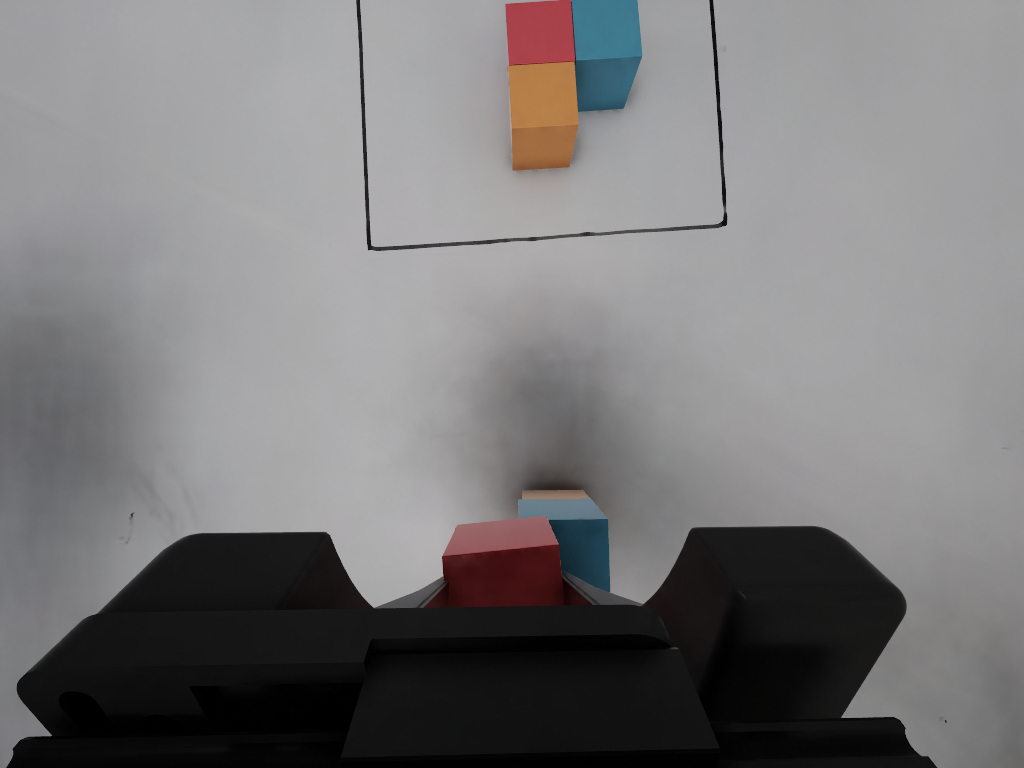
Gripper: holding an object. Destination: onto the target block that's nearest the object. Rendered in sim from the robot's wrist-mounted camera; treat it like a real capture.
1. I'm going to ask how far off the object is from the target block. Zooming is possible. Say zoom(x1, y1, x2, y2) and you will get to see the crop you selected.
zoom(360, 390, 710, 740)
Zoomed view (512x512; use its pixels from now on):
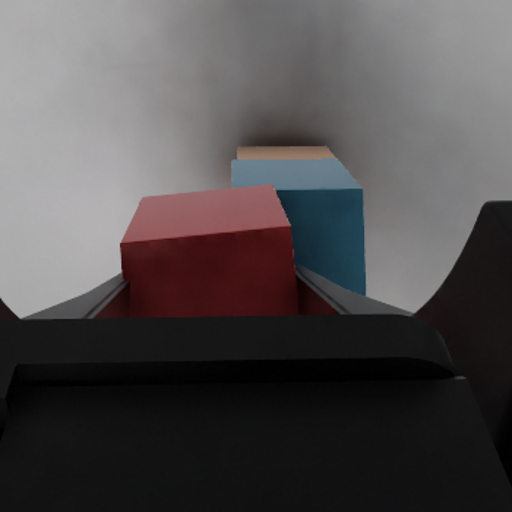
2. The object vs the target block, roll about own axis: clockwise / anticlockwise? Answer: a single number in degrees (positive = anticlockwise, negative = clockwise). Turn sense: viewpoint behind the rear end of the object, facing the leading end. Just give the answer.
+4
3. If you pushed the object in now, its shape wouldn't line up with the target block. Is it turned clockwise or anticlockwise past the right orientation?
It's turned anticlockwise past it.
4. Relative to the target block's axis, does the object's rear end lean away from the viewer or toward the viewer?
Toward
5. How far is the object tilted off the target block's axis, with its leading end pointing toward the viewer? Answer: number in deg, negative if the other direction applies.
-2
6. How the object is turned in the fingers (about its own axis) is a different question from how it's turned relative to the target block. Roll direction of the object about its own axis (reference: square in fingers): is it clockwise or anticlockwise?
Anticlockwise
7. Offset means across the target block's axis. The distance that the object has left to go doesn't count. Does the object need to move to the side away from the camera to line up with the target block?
Yes
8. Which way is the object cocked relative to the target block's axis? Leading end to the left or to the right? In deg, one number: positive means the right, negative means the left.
-2
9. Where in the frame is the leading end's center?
(213, 258)
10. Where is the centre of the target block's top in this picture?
(299, 257)
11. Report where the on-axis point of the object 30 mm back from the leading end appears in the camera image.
(213, 305)
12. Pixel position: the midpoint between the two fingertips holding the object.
(211, 278)
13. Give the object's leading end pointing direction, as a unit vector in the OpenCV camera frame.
[-0.02, 0.10, 0.99]
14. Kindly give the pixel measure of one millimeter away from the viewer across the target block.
3.4
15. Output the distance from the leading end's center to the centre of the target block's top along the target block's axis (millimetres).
1.8 mm
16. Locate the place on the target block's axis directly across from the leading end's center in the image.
(299, 259)
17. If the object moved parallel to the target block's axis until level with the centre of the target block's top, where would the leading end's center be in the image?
(213, 256)
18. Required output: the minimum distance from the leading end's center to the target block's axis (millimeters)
25.8 mm
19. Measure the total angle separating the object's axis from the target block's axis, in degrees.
3°
